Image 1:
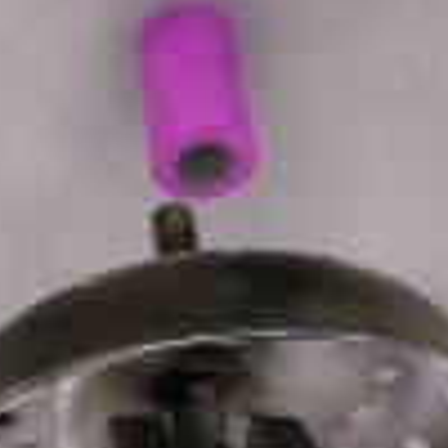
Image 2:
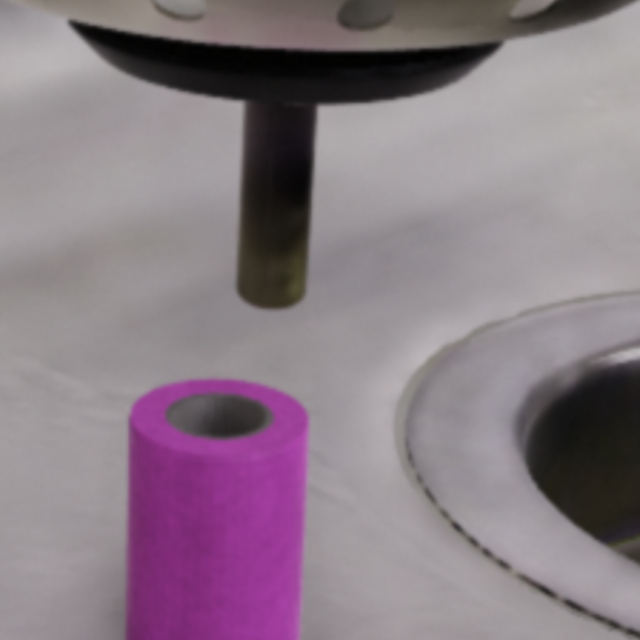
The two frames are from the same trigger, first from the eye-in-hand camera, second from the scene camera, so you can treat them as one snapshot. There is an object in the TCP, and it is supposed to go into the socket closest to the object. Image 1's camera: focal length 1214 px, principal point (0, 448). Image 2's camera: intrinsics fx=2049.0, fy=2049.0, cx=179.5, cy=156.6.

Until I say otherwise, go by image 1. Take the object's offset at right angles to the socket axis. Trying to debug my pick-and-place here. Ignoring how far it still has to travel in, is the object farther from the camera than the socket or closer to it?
Closer

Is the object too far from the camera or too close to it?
Too close to the camera, by 2 mm.

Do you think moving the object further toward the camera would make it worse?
Yes

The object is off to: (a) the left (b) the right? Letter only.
a

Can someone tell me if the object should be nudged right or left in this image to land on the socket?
It should be nudged right.

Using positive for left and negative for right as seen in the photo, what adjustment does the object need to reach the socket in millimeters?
-6 mm
